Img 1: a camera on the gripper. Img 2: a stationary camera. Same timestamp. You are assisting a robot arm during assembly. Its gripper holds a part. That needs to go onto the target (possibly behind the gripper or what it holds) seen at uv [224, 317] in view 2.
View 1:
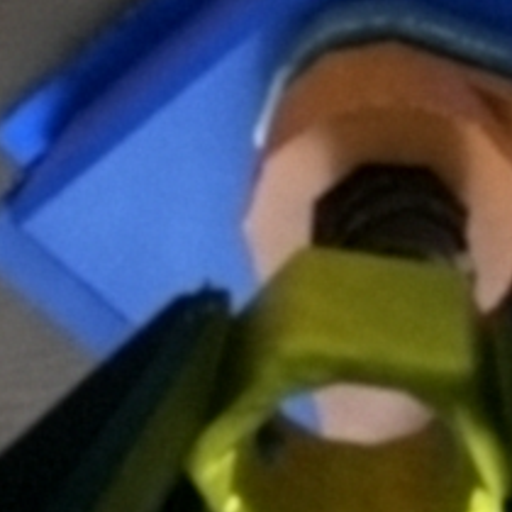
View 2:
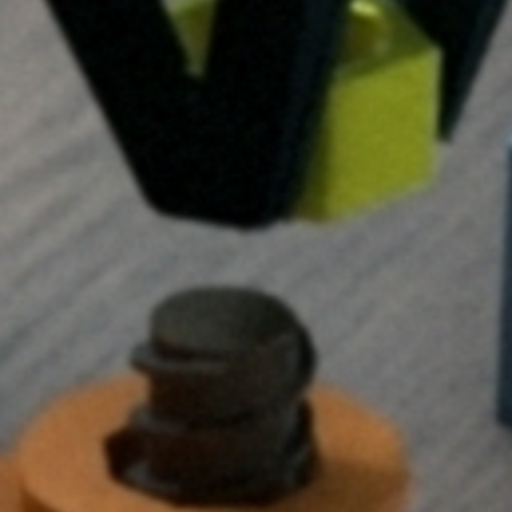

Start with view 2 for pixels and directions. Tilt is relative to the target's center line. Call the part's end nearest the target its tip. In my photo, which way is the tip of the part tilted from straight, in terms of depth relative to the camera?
Toward the camera
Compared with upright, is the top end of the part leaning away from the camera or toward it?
away
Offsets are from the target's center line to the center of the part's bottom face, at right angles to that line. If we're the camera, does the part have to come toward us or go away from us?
toward us
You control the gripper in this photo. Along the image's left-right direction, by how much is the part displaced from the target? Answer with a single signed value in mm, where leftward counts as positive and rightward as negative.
-5 mm
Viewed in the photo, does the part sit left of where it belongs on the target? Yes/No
No
